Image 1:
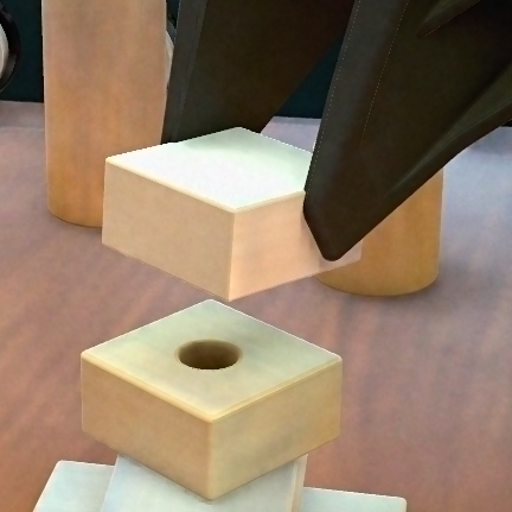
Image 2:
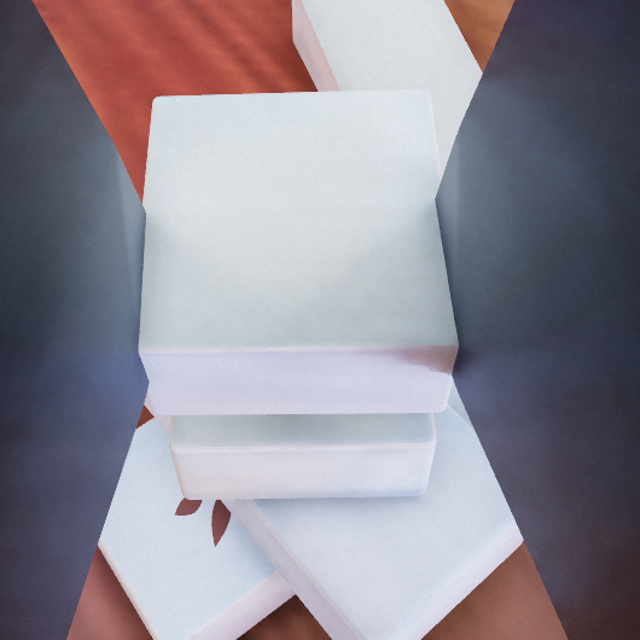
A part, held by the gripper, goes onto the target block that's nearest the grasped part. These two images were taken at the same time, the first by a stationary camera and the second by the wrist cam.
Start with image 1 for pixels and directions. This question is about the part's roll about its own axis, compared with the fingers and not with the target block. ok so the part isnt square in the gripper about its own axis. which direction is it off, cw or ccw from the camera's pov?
cw

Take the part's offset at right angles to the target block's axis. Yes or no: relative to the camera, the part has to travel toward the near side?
Yes

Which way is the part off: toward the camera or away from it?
Away from the camera, 2.7 mm.

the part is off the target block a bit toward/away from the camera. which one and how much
away, 2.7 mm

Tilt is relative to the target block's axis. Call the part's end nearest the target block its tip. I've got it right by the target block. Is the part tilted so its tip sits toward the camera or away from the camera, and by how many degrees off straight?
Tip toward the camera, 3°

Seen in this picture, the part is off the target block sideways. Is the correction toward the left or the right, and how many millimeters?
Toward the left, 2.9 mm

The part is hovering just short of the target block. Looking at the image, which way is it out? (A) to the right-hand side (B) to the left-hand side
A

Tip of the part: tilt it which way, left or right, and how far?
3° to the right

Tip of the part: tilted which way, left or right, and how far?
3° to the left
